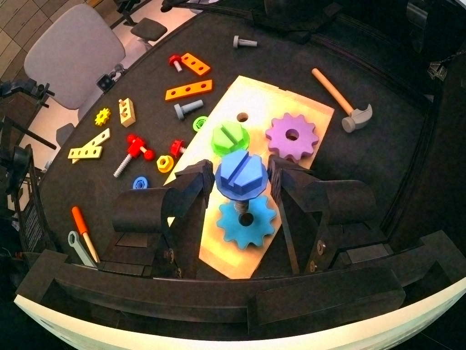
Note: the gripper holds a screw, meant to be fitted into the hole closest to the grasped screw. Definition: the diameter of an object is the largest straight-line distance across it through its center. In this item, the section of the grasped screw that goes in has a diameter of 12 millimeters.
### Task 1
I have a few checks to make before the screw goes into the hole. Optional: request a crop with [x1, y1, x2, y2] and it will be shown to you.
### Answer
[190, 150, 290, 250]
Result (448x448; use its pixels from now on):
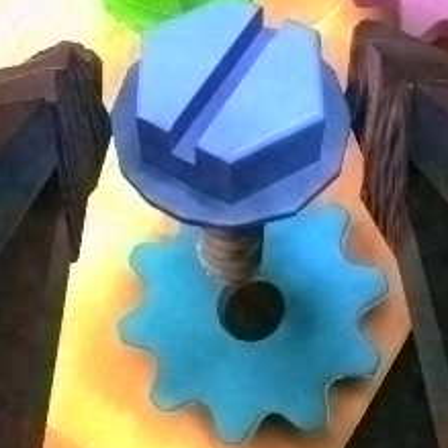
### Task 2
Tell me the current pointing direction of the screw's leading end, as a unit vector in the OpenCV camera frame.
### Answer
[0.03, 0.55, 0.83]
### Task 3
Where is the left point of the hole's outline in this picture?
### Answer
[217, 309]
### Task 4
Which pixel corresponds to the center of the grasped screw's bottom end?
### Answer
[232, 260]
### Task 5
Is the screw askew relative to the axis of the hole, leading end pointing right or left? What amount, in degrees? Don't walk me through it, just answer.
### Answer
Left, 9 degrees
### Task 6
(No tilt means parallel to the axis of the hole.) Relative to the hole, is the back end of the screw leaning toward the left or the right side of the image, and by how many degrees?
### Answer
Toward the right side, 9 degrees
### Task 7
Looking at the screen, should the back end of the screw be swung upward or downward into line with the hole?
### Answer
downward
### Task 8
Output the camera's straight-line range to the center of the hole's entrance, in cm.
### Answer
18.0 cm
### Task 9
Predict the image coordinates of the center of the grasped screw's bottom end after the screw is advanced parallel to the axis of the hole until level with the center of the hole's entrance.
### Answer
[241, 269]
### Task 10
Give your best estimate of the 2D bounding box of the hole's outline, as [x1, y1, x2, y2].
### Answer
[217, 274, 284, 341]
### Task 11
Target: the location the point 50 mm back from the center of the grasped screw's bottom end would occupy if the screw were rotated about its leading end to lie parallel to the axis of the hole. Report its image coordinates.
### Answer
[173, 203]
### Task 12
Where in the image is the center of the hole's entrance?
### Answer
[250, 308]
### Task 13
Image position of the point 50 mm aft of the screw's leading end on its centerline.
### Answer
[234, 111]
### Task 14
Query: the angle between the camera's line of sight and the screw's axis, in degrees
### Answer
24 degrees
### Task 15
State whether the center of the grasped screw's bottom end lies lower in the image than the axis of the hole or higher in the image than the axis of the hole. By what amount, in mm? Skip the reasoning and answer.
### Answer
Higher, 8 mm
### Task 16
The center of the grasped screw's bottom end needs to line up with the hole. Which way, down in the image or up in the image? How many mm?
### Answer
Down, 8 mm
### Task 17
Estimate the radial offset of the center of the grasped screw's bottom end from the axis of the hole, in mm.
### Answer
8 mm
